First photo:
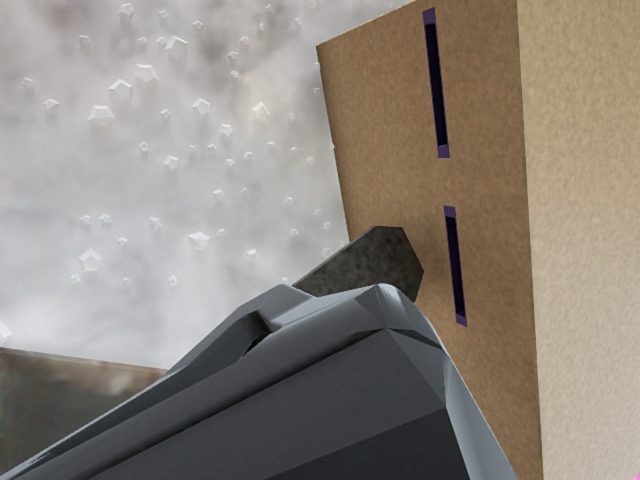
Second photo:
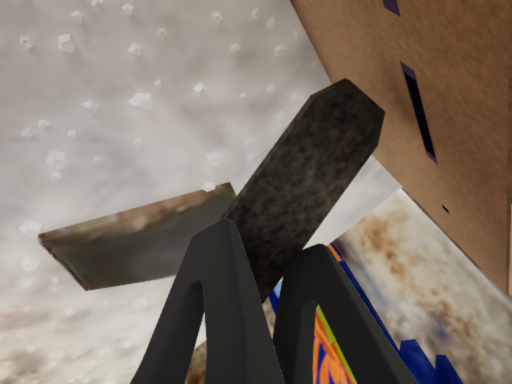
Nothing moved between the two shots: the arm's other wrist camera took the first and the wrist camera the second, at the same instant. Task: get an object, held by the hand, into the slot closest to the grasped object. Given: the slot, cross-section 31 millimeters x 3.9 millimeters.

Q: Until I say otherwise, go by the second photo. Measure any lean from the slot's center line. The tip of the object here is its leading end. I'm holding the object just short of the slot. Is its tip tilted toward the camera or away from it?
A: Toward the camera.
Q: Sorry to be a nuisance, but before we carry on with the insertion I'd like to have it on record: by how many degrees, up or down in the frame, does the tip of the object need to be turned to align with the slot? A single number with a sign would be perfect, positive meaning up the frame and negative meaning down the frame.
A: -17°
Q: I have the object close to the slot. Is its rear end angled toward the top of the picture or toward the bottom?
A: Bottom
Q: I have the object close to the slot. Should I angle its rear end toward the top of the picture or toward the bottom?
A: Top
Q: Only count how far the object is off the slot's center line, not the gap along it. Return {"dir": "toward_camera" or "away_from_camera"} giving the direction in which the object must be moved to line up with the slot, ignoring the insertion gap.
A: {"dir": "toward_camera"}
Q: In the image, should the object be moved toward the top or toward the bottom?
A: Bottom
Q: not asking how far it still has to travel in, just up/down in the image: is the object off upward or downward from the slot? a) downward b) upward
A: b
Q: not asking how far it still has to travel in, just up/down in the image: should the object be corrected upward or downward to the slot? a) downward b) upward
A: a
